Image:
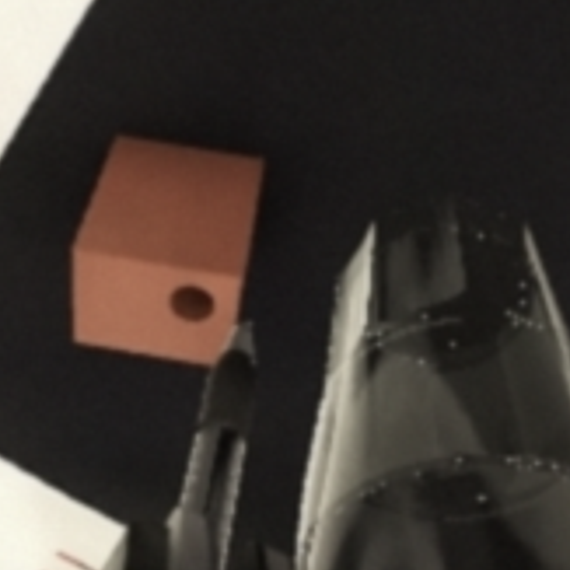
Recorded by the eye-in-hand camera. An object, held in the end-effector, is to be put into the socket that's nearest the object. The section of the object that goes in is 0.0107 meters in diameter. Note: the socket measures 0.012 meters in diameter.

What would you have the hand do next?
Tilt the object's back end 5 deg to the far side, pivoting on its leading end. Move the object 13.6 mm left and 17.6 mm to the far side. Then push it straight in.
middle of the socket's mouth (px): [191, 303]
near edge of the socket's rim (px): [195, 286]
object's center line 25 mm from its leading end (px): [229, 396]
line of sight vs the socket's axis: 41 deg
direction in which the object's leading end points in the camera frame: [0.16, -0.68, 0.72]
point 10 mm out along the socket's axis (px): [185, 329]
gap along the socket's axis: 24.7 mm
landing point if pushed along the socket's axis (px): [255, 261]
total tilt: 6 deg
